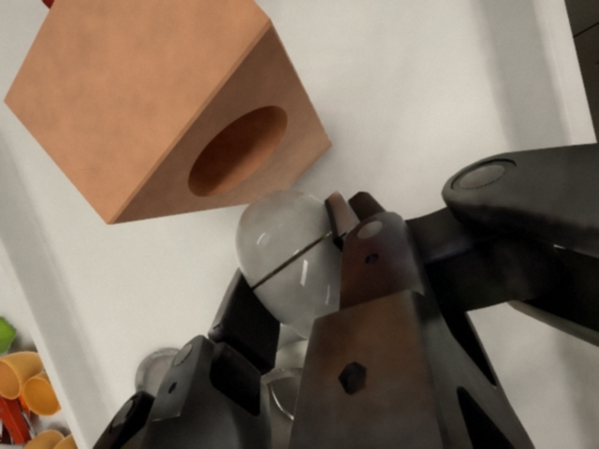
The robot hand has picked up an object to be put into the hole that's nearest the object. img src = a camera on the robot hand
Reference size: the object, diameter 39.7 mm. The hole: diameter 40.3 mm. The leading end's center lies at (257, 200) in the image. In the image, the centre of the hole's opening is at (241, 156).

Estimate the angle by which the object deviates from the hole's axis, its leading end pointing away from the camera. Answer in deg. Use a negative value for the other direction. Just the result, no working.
3
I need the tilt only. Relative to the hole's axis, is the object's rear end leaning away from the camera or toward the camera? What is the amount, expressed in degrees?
toward, 3°
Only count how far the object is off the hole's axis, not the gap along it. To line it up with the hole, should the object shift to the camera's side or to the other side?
the camera's side
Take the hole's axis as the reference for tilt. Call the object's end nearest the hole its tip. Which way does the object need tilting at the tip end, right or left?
Left
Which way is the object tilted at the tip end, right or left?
Right
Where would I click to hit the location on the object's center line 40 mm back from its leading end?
(321, 288)
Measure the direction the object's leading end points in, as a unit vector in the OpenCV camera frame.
[-0.59, -0.80, 0.10]
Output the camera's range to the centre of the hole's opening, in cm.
8.6 cm
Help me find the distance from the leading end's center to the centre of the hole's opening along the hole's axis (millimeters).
12.3 mm
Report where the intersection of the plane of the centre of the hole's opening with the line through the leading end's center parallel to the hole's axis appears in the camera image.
(236, 175)
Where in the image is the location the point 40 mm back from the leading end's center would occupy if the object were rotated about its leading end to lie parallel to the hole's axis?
(328, 280)
